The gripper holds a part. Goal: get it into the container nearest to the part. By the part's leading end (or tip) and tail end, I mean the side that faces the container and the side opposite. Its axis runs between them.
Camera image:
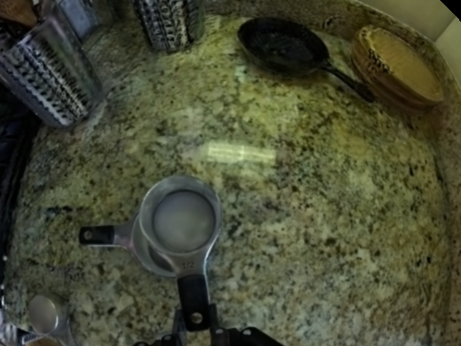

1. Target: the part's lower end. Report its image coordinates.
[183, 220]
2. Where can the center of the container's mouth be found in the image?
[172, 234]
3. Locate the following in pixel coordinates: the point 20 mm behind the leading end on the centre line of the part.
[181, 217]
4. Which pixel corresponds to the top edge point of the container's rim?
[173, 193]
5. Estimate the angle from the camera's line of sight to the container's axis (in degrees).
13°
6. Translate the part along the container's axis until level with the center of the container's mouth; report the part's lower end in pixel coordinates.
[184, 221]
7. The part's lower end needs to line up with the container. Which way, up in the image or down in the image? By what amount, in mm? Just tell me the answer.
down, 12.7 mm
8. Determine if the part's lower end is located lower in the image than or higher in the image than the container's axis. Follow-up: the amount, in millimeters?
higher, 12.7 mm
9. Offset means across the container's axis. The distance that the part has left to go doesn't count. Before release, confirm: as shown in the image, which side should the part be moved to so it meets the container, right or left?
Left
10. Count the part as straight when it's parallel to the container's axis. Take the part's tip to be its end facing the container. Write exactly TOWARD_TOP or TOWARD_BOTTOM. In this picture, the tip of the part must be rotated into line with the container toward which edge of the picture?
TOWARD_BOTTOM
